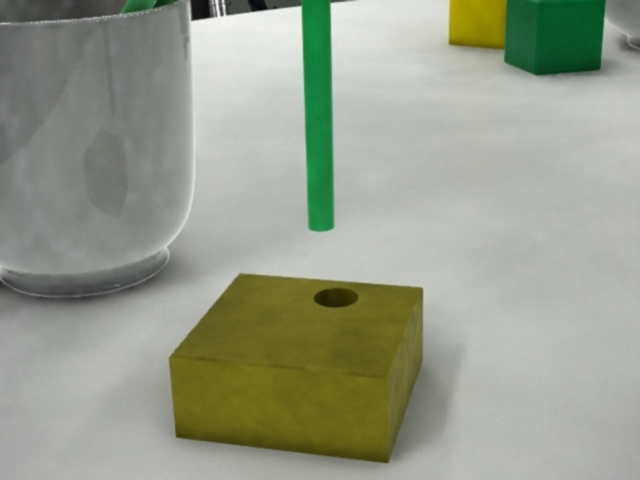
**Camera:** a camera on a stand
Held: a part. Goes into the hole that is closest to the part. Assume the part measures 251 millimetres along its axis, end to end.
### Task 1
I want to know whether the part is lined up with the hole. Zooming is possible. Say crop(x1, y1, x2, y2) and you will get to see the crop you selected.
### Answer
crop(200, 90, 460, 350)
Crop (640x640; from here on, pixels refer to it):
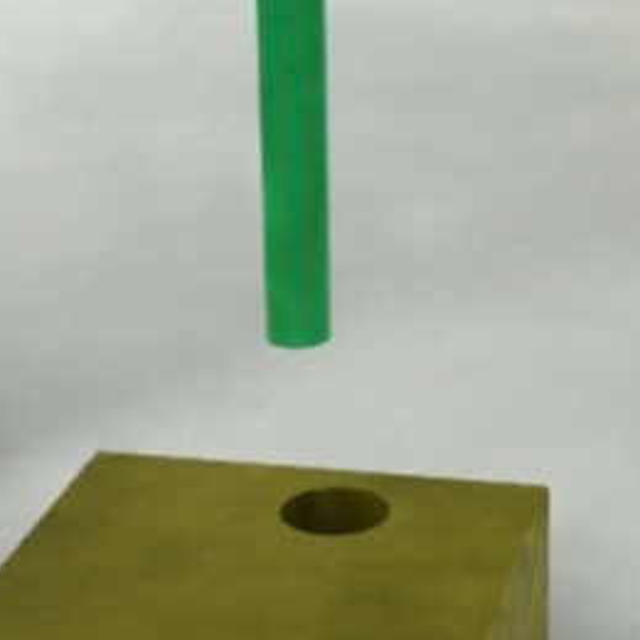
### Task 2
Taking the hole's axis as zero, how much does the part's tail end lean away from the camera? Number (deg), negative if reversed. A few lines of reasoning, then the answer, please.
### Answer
Leading end at (298, 336)
30 mm back along its center line: (291, 77)
If it were straight, that would be at (291, 77)
The difference has a component of 0.7 px nearer to the camera
At about 2.27 px/mm, that's 0.7 / 2.27 = 0.3 mm
Its tail end leans asin(0.3 / 30) = 1° that way, so its leading end points further from the camera
=> -1
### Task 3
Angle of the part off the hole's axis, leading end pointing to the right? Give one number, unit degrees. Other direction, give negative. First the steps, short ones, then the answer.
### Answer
Leading end at (298, 336)
30 mm back along its center line: (291, 77)
If it were straight, that would be at (291, 77)
The difference has a component of 0.0 px to the right
At about 9.21 px/mm, that's 0.0 / 9.21 = 0.0 mm
Its tail end leans asin(0.0 / 30) = 0° that way
=> 0
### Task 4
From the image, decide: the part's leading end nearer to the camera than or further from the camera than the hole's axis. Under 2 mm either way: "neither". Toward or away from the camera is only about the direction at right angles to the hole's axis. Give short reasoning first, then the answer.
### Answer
Leading end at (298, 336), hole at (335, 510)
Gap along the axis ≈ 20.4 mm
Pushed straight in, it lands at (303, 500)
Its miss has a component of 10.9 px further from the camera
Scale that way ≈ 3.56 px/mm
Offset = 10.9 / 3.56 = 3.1 mm
=> Further
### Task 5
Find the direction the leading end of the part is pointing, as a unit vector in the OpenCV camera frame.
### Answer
[0.03, 0.93, 0.37]
